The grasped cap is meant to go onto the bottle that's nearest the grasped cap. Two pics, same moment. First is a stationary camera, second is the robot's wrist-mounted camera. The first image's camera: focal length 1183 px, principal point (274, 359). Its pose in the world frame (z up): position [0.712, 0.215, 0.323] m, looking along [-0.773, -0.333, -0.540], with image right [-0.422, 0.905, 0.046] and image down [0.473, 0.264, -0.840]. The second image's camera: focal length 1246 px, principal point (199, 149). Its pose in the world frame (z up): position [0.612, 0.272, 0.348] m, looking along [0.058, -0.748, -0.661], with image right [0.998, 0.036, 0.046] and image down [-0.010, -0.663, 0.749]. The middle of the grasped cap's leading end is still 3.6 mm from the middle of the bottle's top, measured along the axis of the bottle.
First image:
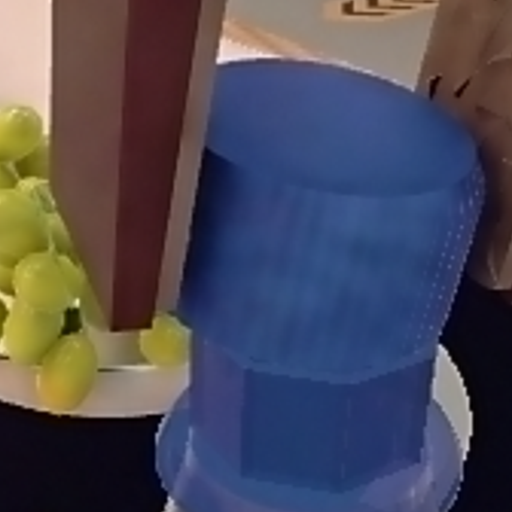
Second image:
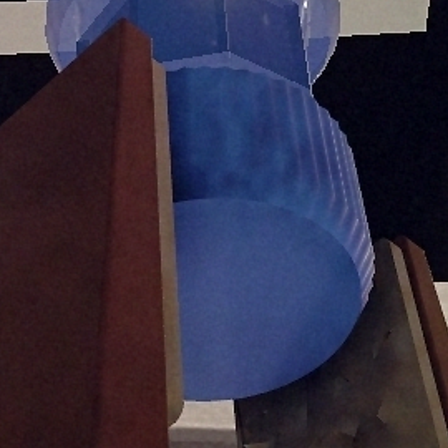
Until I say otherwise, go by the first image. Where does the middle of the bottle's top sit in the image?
(319, 313)

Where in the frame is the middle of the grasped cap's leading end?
(293, 273)

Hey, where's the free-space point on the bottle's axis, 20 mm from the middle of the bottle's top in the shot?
(335, 116)

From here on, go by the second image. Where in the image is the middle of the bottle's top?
(200, 141)

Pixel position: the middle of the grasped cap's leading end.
(203, 187)

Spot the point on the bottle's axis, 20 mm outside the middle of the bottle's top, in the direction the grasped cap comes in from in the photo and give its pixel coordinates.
(210, 307)

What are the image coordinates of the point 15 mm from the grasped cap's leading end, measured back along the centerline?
(211, 299)

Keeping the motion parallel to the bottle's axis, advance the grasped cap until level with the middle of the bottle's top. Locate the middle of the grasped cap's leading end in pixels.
(201, 160)

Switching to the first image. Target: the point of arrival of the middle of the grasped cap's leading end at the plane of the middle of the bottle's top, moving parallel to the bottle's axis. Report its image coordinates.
(291, 306)

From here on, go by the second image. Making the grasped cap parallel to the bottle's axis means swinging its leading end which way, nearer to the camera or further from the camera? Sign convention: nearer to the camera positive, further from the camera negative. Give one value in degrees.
8

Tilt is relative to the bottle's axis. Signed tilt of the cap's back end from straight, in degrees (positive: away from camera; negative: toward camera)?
-8°

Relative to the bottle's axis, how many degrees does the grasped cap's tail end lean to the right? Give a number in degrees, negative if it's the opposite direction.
0

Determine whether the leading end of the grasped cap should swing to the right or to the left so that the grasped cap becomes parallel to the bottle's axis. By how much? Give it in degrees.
0 deg

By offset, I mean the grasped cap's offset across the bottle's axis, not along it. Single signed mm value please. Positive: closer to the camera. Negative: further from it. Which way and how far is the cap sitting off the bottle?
-3

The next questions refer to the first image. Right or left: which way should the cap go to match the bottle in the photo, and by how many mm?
Right, 3 mm

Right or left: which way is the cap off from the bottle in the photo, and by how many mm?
Left, 3 mm
